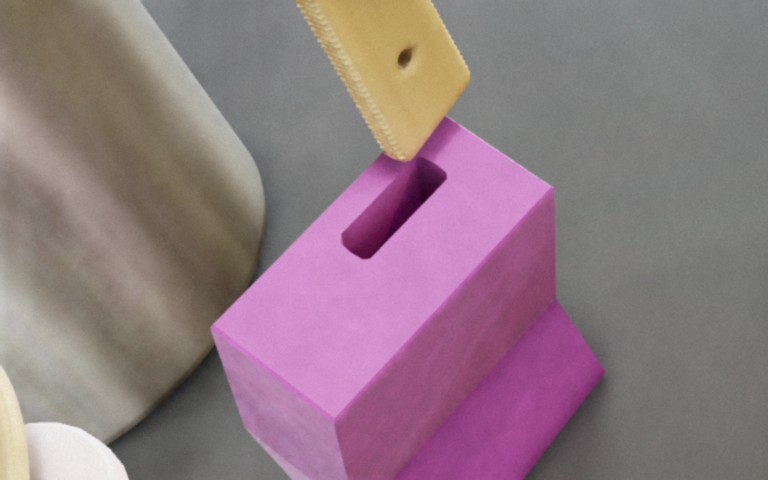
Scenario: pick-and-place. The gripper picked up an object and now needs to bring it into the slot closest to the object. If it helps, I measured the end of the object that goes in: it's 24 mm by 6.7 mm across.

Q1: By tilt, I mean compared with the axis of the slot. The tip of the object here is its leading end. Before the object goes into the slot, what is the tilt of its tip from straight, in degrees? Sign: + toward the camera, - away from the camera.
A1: +6°

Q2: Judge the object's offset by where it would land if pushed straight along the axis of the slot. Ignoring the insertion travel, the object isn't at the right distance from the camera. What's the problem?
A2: It's too far from the camera.

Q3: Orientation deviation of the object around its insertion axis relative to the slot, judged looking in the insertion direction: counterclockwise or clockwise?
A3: counterclockwise

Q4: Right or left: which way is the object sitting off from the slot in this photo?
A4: right

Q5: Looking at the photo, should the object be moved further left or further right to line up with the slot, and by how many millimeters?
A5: Further left, 10 mm

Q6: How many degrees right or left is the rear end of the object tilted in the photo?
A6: 15° left.

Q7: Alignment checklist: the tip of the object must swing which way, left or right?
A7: left

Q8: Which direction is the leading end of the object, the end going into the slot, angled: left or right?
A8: right
